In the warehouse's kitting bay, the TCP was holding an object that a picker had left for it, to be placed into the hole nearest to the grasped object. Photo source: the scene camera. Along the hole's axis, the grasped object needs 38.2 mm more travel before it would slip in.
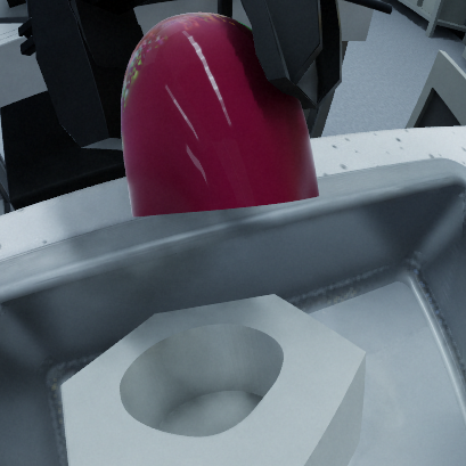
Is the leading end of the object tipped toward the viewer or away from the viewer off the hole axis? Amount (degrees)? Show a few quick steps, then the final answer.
If it were straight, the object would be seen about 78° from end-on
It's seen about 88° from end-on
Its back end leans 88 - 78 = 10° away from the viewer, so its leading end points toward the viewer
Final answer: 10 degrees toward

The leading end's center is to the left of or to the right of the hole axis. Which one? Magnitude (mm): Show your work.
Leading end at (225, 203), hole at (198, 372)
Gap along the axis ≈ 38.2 mm
Pushed straight in, it lands at (258, 350)
Its miss has a component of 63.7 px to the right
Scale that way ≈ 3.92 px/mm
Offset = 63.7 / 3.92 = 16.2 mm
Final answer: 16.2 mm right

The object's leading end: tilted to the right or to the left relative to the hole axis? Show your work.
Leading end at (225, 203)
30 mm back along its center line: (199, 70)
If it were straight, that would be at (179, 68)
The difference has a component of 21.3 px to the right
At about 4.7 px/mm, that's 21.3 / 4.7 = 4.5 mm
Its back end leans asin(4.5 / 30) = 9° that way, so its leading end points to the left
Final answer: left

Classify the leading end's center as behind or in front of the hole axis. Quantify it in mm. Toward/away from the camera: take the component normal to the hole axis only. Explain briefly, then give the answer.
Leading end at (225, 203), hole at (198, 372)
Gap along the axis ≈ 38.2 mm
Pushed straight in, it lands at (258, 350)
Its miss has a component of 6.4 px away from the viewer
Scale that way ≈ 2.3 px/mm
Offset = 6.4 / 2.3 = 2.8 mm
Final answer: 2.8 mm behind
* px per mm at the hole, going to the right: 3.9
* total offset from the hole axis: 16.5 mm
